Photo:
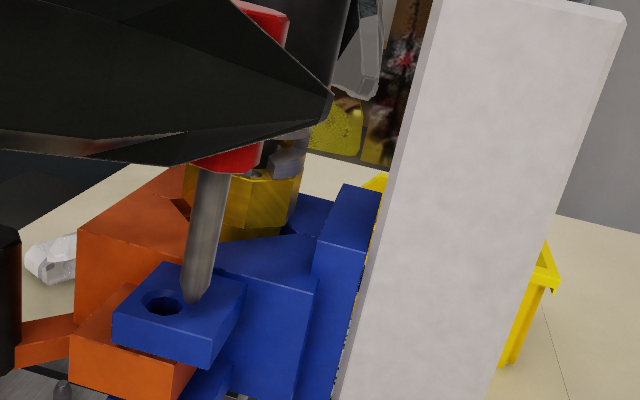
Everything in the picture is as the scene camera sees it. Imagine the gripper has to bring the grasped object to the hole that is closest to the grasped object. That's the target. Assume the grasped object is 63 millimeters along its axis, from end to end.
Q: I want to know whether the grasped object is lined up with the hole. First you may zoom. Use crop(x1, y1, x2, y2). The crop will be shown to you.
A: crop(110, 150, 310, 350)
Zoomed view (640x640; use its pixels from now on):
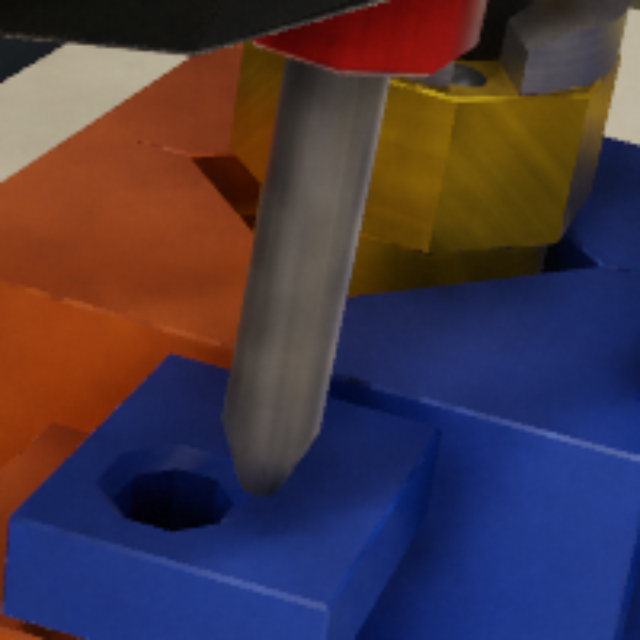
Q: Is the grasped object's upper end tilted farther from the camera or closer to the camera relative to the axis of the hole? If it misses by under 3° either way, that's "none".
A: none
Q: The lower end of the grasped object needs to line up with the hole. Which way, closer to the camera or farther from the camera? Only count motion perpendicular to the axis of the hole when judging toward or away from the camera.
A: farther
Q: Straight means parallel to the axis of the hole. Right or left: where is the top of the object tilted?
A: right
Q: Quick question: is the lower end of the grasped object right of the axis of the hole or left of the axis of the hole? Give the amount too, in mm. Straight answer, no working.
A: 5.5 mm right
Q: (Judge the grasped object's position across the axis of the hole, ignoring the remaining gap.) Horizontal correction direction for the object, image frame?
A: left
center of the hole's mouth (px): (175, 486)
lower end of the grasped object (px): (258, 488)
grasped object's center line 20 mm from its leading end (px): (308, 224)
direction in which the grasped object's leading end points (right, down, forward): [-0.24, 0.91, 0.35]
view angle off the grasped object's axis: 57.3°
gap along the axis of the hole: 1.2 mm
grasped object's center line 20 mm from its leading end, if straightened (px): (293, 224)
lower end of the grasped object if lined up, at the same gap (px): (177, 471)
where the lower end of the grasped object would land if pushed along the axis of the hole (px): (256, 503)
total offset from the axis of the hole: 5.6 mm
